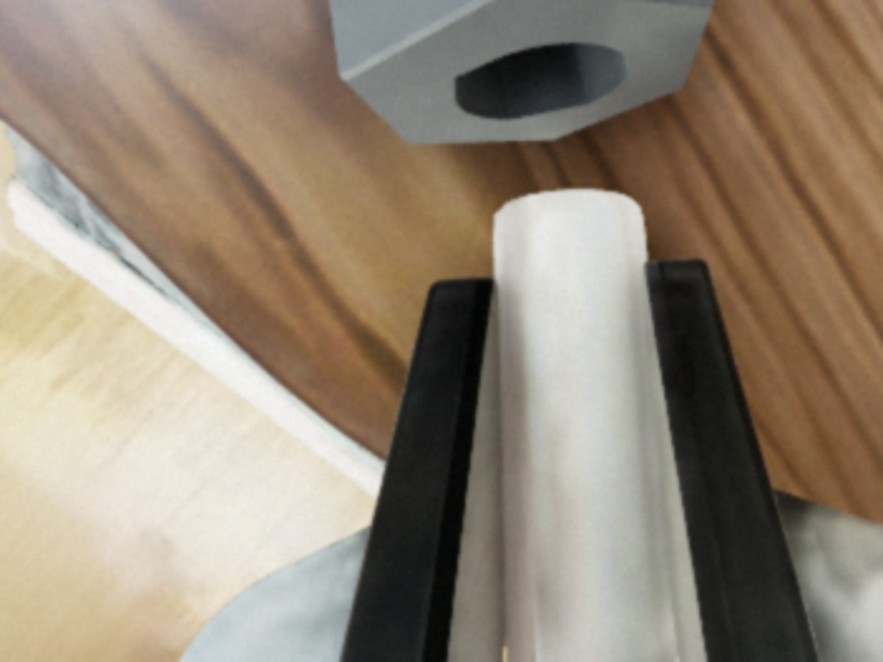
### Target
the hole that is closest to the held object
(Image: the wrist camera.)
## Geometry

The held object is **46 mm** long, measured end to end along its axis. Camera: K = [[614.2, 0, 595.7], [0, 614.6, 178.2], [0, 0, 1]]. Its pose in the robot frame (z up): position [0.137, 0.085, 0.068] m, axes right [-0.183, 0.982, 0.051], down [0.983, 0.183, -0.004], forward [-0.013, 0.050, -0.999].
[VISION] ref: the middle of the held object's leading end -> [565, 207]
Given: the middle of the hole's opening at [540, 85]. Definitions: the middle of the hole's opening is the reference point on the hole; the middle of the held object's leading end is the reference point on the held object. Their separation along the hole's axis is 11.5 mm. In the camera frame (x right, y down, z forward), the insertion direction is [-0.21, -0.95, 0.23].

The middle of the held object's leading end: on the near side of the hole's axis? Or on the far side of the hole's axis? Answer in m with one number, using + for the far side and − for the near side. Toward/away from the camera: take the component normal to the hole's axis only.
0.0103
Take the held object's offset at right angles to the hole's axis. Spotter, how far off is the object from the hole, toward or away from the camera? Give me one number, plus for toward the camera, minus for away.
-10.3 mm
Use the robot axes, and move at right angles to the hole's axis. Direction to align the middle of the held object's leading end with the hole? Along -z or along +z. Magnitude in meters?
0.0100 m +z
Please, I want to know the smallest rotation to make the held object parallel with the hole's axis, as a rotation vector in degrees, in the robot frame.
[-3, 3, 8]
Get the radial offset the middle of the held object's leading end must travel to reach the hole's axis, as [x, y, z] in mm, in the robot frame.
[-2.3, -0.8, 10.0]
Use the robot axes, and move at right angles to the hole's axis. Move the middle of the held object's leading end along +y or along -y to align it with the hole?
-y
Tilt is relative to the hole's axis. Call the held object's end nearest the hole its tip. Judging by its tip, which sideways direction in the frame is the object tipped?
Right
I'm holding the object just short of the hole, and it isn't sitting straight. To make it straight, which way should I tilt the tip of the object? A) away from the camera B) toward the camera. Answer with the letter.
B
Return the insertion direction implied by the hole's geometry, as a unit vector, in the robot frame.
[-0.90, -0.37, -0.23]
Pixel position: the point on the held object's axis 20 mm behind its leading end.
[576, 383]
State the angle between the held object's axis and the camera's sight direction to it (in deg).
76
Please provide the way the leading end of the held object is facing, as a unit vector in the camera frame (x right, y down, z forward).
[-0.07, -0.95, 0.29]
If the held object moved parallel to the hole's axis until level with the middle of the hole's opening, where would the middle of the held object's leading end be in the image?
[546, 117]
